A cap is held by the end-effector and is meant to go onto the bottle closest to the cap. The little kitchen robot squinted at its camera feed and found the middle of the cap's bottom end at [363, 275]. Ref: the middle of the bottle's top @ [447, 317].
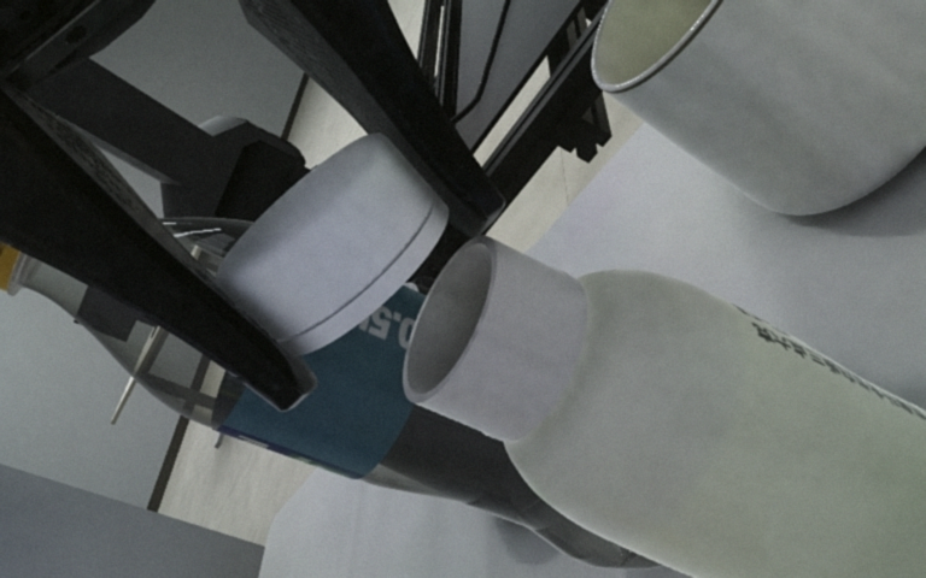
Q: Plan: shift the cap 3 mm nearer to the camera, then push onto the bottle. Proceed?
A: Not yet. Swing the cap's rear end 22 degrees toward the bottom of the picture and 4 degrees further from the camera, pivoting on its leading end. Then make that move, and push it straight on.
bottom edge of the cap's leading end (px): [283, 352]
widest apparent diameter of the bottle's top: 183 px
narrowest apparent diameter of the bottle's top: 62 px
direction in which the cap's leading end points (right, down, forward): [0.61, 0.70, 0.36]
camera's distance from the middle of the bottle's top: 14.6 cm
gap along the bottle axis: 17 mm
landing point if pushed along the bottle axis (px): [444, 312]
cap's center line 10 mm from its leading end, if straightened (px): [312, 252]
